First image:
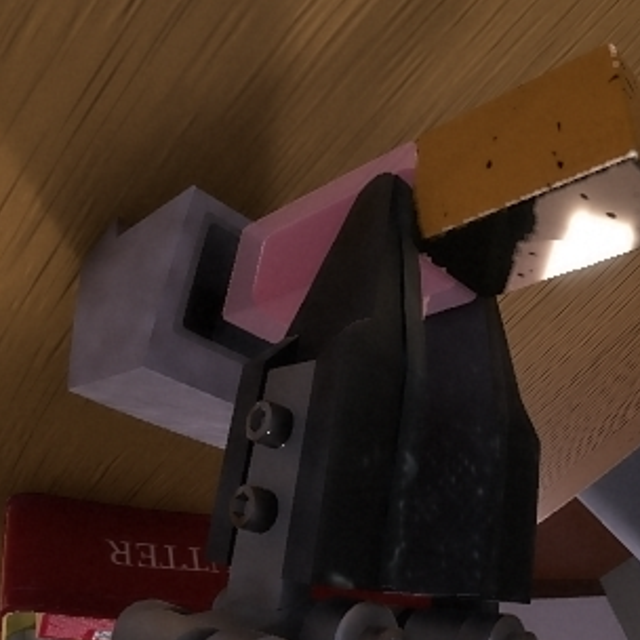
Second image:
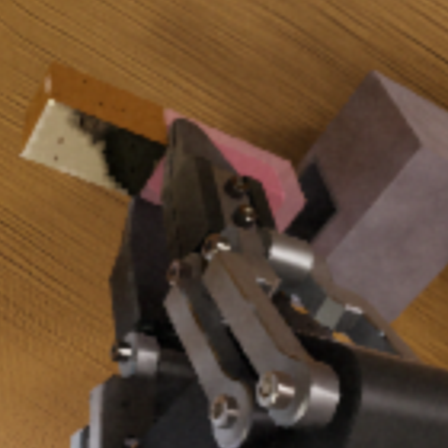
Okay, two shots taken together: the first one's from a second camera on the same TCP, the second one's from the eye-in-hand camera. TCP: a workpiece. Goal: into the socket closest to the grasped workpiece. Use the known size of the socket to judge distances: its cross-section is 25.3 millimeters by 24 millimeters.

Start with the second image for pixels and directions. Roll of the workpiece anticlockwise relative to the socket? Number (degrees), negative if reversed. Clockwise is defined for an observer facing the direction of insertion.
0
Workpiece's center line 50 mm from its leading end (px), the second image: x=137, y=146
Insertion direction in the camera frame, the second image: [0.84, 0.30, 0.46]
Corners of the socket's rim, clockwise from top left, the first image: x=210, y=220, x=292, y=268, x=273, y=369, x=181, y=326
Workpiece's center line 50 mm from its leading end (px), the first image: x=471, y=210
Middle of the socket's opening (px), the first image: x=241, y=295
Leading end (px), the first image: x=268, y=292
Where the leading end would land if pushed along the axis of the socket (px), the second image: x=305, y=213
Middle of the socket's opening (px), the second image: x=303, y=211
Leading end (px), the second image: x=281, y=204
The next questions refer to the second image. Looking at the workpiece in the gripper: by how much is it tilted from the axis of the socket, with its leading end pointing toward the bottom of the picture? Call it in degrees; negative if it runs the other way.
1
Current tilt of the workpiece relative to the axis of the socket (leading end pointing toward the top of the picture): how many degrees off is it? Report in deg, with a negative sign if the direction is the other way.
-1
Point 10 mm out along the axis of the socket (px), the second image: x=277, y=201
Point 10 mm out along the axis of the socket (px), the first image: x=269, y=283
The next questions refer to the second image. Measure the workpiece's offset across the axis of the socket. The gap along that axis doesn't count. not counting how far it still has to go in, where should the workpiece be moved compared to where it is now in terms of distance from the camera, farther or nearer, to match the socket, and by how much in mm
farther, 1.5 mm
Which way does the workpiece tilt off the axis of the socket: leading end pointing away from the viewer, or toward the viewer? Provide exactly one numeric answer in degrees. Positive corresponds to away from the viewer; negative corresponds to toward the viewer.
-1
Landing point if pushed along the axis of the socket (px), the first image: x=241, y=302
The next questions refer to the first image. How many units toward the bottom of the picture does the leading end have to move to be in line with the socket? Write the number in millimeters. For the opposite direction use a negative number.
-1.4
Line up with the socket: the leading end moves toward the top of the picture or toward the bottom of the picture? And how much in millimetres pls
Up, 1.4 mm
